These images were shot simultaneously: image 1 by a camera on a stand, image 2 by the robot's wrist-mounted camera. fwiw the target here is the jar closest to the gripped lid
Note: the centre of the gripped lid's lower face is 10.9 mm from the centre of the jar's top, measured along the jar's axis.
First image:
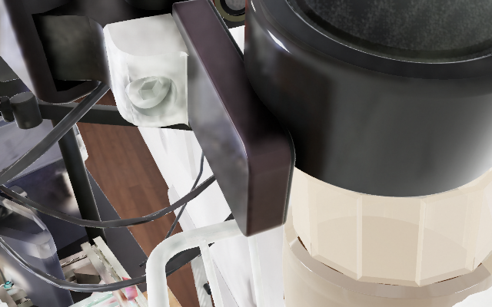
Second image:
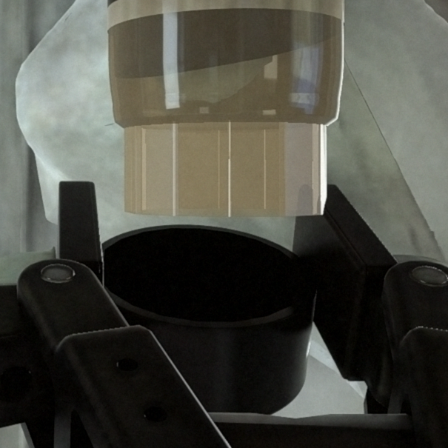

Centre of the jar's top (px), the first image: x=393, y=142
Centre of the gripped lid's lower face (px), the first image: x=373, y=93
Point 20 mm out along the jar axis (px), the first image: x=396, y=34
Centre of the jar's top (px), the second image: x=223, y=213
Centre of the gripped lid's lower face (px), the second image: x=199, y=269
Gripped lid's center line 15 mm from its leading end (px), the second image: x=194, y=337
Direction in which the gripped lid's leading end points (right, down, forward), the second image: [0.01, -0.94, -0.34]
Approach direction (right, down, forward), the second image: [0.01, -1.00, 0.01]
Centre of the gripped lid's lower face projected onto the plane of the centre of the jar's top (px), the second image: x=199, y=212
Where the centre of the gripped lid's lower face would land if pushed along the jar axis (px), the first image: x=373, y=150
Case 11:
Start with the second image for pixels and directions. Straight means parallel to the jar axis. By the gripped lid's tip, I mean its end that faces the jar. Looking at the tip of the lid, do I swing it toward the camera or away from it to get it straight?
Away
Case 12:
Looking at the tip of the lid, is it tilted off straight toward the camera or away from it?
Toward
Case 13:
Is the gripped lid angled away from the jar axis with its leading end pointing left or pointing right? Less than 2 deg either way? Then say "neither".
Right
